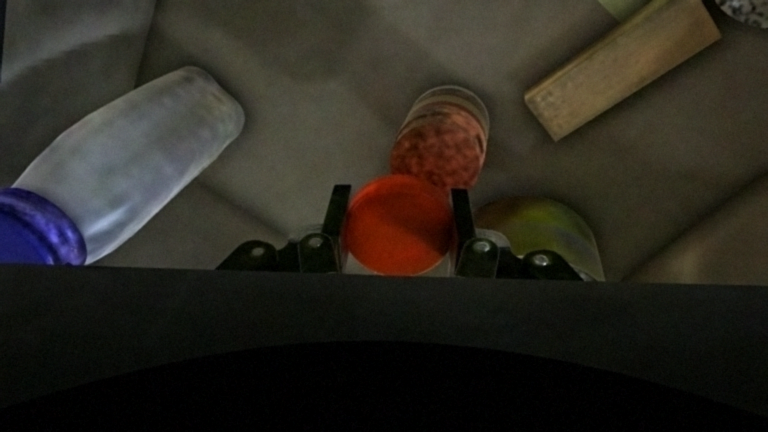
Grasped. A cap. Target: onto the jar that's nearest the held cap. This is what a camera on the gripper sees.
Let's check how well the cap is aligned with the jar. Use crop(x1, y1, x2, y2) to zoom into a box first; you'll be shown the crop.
crop(250, 60, 500, 310)
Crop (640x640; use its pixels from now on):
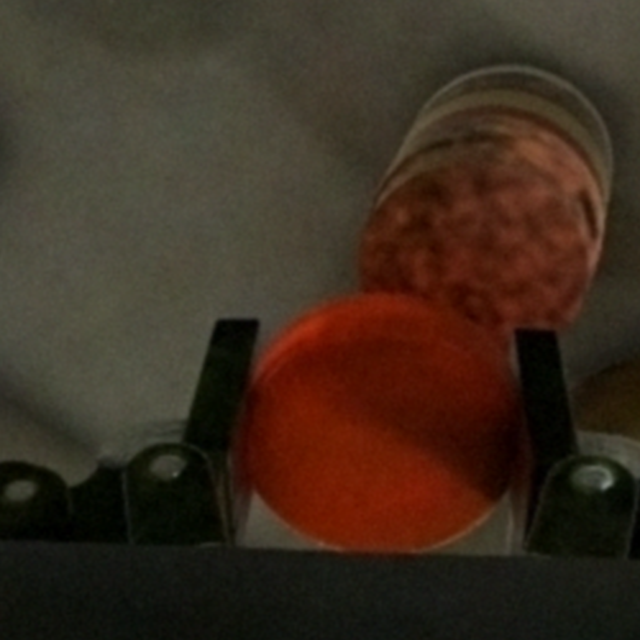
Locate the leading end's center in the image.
[383, 413]
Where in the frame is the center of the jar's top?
[470, 271]
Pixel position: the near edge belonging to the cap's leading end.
[414, 294]
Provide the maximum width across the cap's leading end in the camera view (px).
273 px
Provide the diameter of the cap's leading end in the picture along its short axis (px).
228 px
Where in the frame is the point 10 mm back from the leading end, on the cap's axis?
[380, 449]
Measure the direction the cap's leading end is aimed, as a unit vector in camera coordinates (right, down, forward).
[0.06, -0.54, 0.84]
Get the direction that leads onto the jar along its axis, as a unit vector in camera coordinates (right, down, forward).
[0.20, -0.55, 0.81]
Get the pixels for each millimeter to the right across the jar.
5.8
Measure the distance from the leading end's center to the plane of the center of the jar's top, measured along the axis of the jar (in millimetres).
30.5 mm
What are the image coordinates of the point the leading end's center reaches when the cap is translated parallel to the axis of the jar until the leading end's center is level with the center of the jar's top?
[413, 318]
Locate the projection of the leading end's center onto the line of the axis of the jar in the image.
[447, 364]
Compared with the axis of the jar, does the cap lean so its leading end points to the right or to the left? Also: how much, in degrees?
Left, 8°
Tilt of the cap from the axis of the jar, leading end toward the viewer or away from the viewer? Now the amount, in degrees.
Away, 2°
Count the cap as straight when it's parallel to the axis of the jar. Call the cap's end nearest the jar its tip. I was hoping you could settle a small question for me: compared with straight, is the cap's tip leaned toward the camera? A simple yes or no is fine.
No
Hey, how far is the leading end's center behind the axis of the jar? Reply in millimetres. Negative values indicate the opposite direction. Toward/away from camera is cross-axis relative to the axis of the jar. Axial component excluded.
12.1
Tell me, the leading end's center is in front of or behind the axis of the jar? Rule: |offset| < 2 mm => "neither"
Behind
